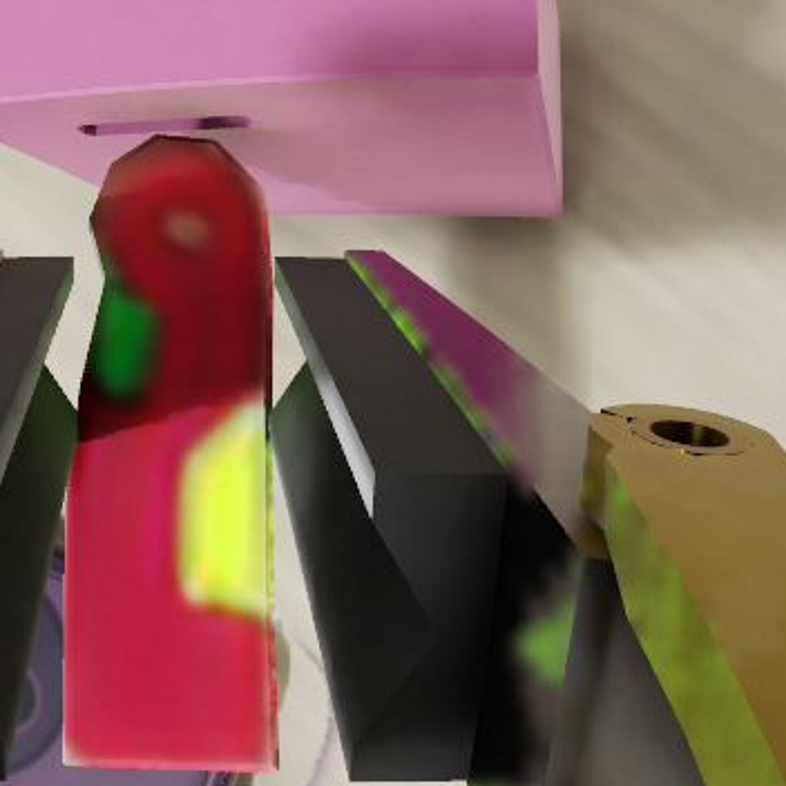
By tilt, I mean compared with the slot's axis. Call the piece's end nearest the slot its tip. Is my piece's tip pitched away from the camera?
Yes.
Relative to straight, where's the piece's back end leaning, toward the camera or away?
It's leaning toward the camera.
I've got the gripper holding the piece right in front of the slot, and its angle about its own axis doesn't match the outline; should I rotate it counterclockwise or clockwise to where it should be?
Rotate it 18° counterclockwise.
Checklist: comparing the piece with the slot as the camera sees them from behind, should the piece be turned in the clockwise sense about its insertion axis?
No
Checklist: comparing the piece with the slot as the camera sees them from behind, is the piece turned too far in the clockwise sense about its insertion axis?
Yes
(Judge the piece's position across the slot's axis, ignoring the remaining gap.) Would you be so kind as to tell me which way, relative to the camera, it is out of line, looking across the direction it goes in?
Toward the camera
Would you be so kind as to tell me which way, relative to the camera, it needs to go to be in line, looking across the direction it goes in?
Away from the camera
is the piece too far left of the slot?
no
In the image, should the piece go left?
Yes
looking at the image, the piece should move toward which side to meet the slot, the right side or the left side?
the left side
